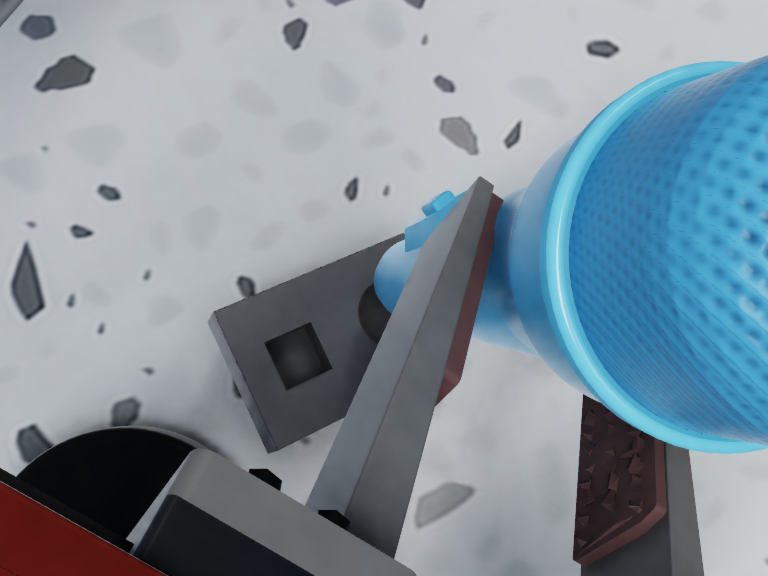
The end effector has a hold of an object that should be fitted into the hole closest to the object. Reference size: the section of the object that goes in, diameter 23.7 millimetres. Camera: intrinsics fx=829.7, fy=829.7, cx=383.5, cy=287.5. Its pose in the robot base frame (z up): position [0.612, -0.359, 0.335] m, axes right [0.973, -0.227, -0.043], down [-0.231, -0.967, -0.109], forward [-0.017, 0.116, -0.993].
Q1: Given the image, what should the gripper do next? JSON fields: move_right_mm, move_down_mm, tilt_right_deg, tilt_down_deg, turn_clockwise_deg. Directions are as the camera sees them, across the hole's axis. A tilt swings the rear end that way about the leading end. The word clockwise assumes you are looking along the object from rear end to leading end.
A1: {"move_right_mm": -2.8, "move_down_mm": 11.2, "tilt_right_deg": 6, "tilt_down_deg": -13, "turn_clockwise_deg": 0}
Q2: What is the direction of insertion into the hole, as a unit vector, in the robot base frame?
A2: [-0.36, -0.05, -0.93]
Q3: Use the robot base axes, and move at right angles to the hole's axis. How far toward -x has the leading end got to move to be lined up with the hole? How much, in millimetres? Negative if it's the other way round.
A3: 5.0
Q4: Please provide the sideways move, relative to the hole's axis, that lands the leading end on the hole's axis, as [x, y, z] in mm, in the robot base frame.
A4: [-5.0, -10.1, 2.5]
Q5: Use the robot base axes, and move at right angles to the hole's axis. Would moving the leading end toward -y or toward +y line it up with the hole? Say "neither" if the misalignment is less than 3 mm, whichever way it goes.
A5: -y
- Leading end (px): [403, 281]
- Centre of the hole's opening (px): [392, 313]
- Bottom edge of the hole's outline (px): [392, 347]
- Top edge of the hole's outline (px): [392, 278]
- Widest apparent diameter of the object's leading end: 61 px
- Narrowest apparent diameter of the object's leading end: 60 px
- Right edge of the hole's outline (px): [425, 315]
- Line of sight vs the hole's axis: 22 degrees
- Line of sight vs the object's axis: 12 degrees
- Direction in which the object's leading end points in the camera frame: [-0.19, 0.01, 0.98]
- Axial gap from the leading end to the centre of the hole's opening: 4.6 mm
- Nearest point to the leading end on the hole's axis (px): [396, 310]
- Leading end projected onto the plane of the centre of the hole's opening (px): [399, 284]
